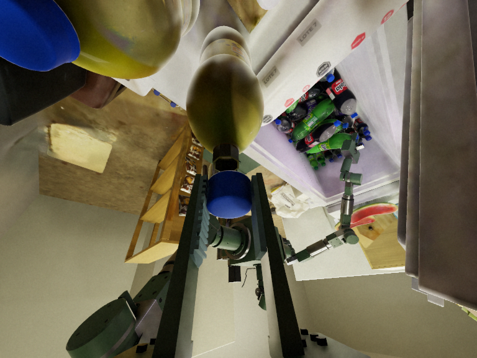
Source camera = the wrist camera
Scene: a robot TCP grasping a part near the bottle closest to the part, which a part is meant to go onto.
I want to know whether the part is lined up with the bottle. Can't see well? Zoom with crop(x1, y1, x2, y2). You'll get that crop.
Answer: crop(160, 90, 310, 240)
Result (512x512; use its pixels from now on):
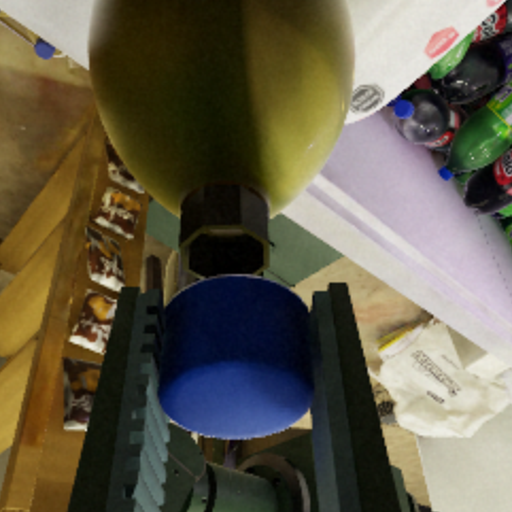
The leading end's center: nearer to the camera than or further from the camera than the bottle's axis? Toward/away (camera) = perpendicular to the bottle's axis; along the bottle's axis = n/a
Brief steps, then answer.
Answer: Leading end at (236, 328), bottle at (224, 256)
Gap along the axis ≈ 31.8 mm
Pushed straight on, it lands at (234, 221)
Its miss has a component of 35.9 px nearer to the camera
Scale that way ≈ 2.71 px/mm
Offset = 35.9 / 2.71 = 13.2 mm
Answer: Nearer
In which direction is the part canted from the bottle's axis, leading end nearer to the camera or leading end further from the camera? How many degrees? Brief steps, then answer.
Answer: Leading end at (236, 328)
10 mm back along its center line: (236, 367)
If it were straight, that would be at (237, 370)
The difference has a component of 2.8 px nearer to the camera
At about 2.49 px/mm, that's 2.8 / 2.49 = 1.1 mm
Its rear end leans asin(1.1 / 10) = 6° that way, so its leading end points further from the camera
Answer: Further, 6°
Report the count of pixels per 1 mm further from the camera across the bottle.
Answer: 2.5
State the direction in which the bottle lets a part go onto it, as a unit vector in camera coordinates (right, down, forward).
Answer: [-0.05, -0.80, 0.59]
